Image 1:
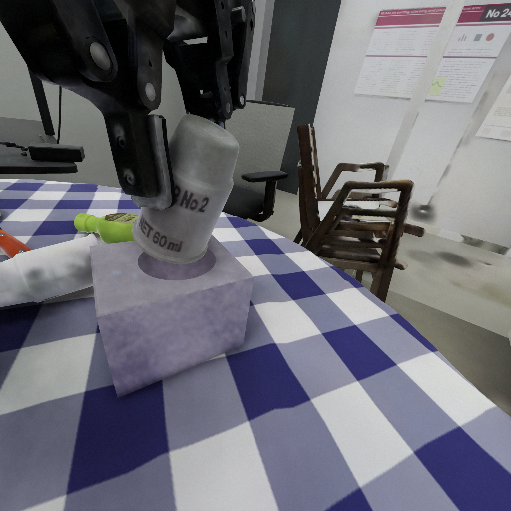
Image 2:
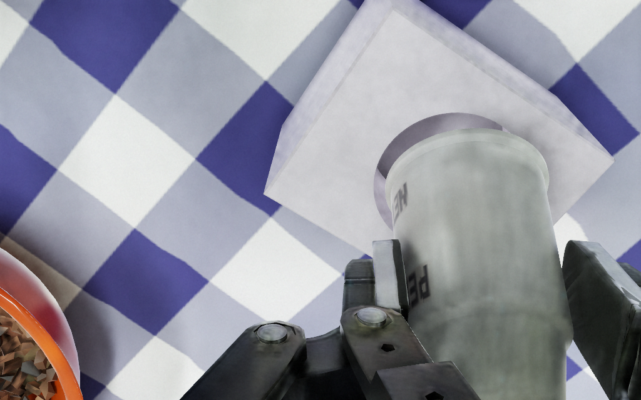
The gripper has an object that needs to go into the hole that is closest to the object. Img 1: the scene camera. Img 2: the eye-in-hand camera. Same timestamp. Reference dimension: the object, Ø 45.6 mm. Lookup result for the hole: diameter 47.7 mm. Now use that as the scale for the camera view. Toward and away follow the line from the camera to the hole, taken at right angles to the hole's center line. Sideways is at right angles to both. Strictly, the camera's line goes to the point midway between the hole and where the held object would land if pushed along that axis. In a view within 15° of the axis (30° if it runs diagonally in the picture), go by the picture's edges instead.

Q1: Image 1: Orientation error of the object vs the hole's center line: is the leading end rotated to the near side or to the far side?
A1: Far side

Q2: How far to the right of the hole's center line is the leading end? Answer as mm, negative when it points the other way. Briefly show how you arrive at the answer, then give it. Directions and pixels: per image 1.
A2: Leading end at (172, 237), hole at (178, 258)
Gap along the axis ≈ 12.6 mm
Pushed straight in, it lands at (172, 254)
Its miss has a component of 5.7 px left
Scale that way ≈ 1.61 px/mm
Offset = 5.7 / 1.61 = 3.5 mm
Answer: -3.5

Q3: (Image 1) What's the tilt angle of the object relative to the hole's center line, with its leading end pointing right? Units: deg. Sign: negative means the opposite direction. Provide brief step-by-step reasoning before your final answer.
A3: Leading end at (172, 237)
50 mm back along its center line: (198, 167)
If it were straight, that would be at (168, 152)
The difference has a component of 28.7 px right
At about 2.0 px/mm, that's 28.7 / 2.0 = 14.4 mm
Its rear end leans asin(14.4 / 50) = 17° that way, so its leading end points left
Answer: -17

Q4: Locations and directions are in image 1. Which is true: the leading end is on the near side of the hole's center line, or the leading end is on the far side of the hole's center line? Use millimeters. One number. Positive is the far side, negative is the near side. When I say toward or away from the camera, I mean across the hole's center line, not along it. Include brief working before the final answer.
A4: Image 1: leading end at (172, 237), hole at (178, 258)
Image 2: leading end at (464, 185), hole at (450, 185)
Let g be the gap along the axis, d the offset away from image 1's camera, and s the offset to the right in image 1
s ≈ -3.5 mm
In image 1 it looks 13.6 mm out along the axis: 0.86 g + 0.52 d + 0.01 s = 13.6
In image 2 it looks 3.9 mm across the axis (right is positive): 0.93 d + 0.36 s = 3.9
Solving: g = 12.5 mm, d = 5.5 mm
Answer: 5.5
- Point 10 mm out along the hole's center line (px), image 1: (178, 245)
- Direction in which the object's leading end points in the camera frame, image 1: [-0.47, 0.67, 0.57]
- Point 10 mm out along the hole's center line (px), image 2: (455, 200)
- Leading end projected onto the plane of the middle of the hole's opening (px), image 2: (458, 167)
